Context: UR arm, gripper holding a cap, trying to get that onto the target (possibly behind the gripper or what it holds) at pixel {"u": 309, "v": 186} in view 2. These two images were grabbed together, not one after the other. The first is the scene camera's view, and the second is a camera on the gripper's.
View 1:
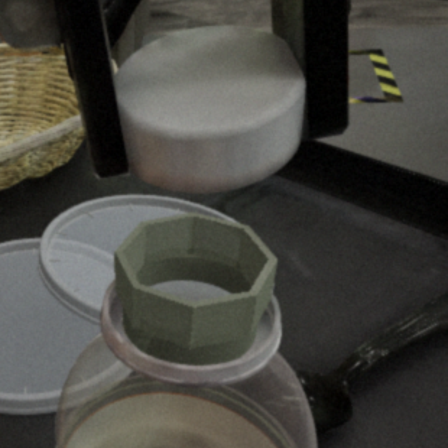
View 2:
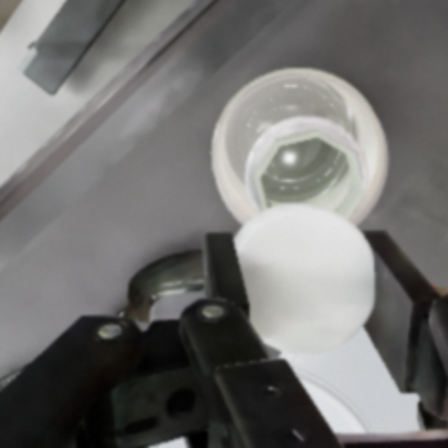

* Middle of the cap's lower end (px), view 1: (205, 133)
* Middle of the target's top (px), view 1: (193, 254)
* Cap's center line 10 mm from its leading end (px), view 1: (204, 91)
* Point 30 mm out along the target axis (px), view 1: (204, 107)
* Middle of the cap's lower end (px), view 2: (294, 273)
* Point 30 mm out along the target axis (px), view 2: (318, 208)
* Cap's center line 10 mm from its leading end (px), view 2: (301, 277)
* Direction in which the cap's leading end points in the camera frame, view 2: [-0.01, 0.04, 1.00]
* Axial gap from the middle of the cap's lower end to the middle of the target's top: 15.2 mm
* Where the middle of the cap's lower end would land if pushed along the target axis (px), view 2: (291, 256)
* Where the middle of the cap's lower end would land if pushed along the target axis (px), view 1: (200, 198)

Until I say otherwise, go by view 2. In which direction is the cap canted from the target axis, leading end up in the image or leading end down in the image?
Down

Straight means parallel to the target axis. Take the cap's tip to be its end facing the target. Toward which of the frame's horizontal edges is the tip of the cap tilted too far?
Toward the bottom edge

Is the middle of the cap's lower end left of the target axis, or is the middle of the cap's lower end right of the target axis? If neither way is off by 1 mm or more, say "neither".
Left

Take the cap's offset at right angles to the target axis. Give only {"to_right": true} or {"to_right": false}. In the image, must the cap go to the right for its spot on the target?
{"to_right": true}

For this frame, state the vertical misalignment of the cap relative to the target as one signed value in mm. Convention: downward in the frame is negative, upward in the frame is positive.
-19.4 mm

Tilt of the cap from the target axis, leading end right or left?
Left

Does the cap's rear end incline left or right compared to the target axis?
Right
